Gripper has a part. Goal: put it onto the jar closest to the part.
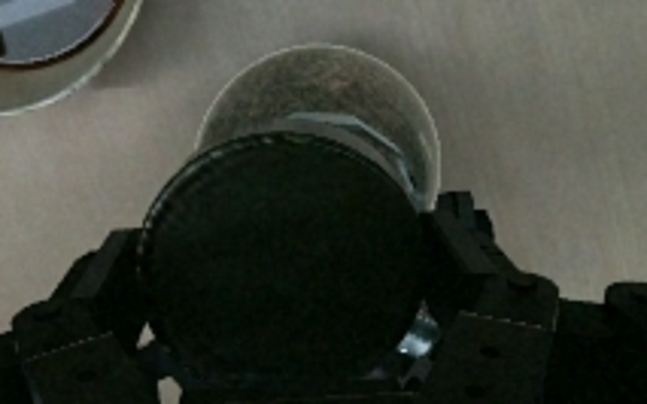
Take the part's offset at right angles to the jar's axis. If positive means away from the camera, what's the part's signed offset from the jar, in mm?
-4 mm

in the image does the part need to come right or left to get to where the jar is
right

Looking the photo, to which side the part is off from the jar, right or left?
Left
